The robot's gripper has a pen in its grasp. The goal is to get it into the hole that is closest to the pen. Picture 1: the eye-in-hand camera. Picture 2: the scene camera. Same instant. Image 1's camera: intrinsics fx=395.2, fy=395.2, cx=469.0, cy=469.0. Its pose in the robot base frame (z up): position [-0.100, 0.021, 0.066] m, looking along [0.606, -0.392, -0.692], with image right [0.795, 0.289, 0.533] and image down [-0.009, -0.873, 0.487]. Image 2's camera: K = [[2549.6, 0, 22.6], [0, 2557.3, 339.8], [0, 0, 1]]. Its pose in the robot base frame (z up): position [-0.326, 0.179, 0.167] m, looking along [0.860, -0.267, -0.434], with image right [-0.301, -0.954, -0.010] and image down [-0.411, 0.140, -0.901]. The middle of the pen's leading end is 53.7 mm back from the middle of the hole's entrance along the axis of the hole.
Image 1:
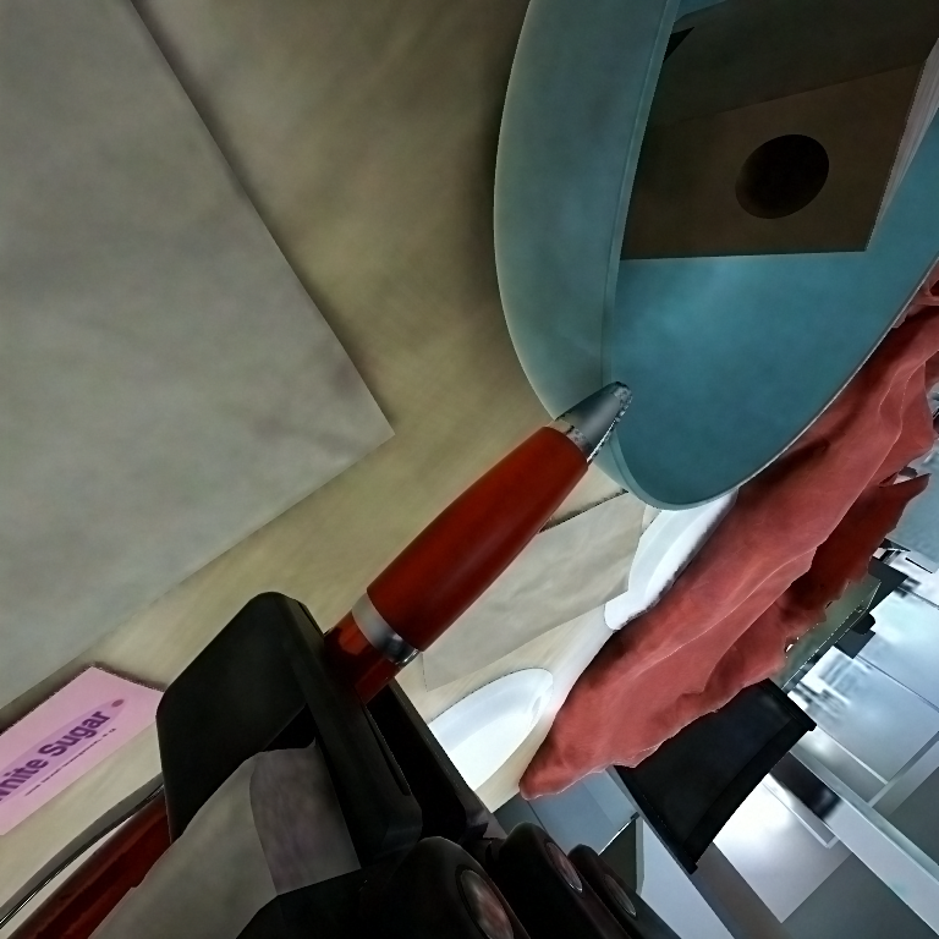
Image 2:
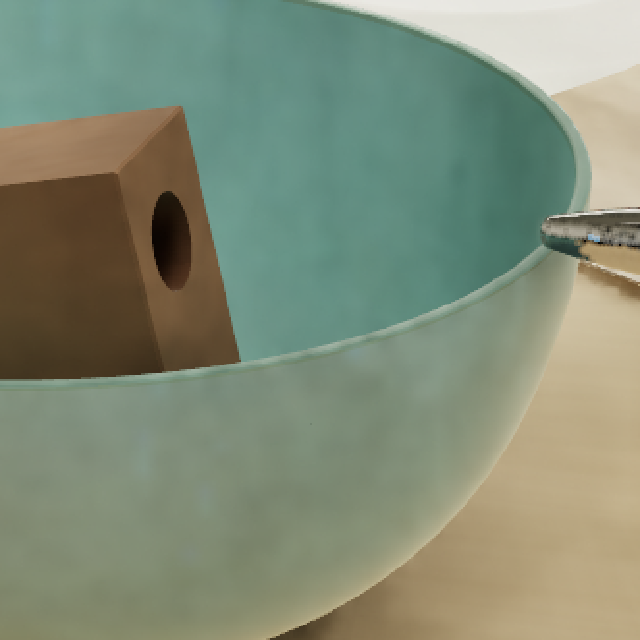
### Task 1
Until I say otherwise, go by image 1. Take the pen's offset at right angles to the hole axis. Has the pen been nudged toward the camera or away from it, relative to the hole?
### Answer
Away from it

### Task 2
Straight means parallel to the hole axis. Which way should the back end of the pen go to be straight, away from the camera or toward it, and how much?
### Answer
Toward the camera, 3 degrees.

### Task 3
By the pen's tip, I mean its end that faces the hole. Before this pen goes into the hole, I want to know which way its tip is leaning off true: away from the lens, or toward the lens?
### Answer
Toward the lens

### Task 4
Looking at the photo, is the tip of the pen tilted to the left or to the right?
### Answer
To the right.

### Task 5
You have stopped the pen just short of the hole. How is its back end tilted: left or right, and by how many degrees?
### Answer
Left, 10°

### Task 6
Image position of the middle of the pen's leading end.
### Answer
(623, 389)

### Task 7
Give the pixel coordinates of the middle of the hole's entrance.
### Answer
(778, 179)

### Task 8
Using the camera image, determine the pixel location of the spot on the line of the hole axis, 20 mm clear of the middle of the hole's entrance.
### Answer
(736, 246)

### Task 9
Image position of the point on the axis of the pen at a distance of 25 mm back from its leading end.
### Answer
(521, 491)

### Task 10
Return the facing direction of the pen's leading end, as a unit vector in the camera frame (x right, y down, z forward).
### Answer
[0.71, -0.69, 0.16]

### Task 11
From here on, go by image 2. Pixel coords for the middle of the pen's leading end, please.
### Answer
(542, 231)

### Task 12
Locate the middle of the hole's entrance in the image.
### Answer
(172, 241)

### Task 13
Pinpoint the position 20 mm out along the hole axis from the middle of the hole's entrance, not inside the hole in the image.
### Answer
(301, 229)

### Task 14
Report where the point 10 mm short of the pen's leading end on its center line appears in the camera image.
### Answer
(615, 238)

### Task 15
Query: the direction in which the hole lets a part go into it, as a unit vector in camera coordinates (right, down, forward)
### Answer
[-0.90, 0.07, 0.44]

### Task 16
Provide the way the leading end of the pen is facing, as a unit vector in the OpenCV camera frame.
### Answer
[-0.91, -0.11, 0.40]

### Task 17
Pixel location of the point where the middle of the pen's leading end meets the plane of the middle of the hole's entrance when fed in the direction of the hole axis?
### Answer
(185, 264)

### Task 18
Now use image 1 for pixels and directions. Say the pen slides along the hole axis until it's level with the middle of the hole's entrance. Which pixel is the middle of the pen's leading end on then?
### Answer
(749, 198)

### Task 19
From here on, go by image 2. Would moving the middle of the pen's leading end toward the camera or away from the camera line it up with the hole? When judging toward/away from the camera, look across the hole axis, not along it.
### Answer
Toward

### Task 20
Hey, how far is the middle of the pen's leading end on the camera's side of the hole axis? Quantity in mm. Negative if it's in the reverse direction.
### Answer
-4.1
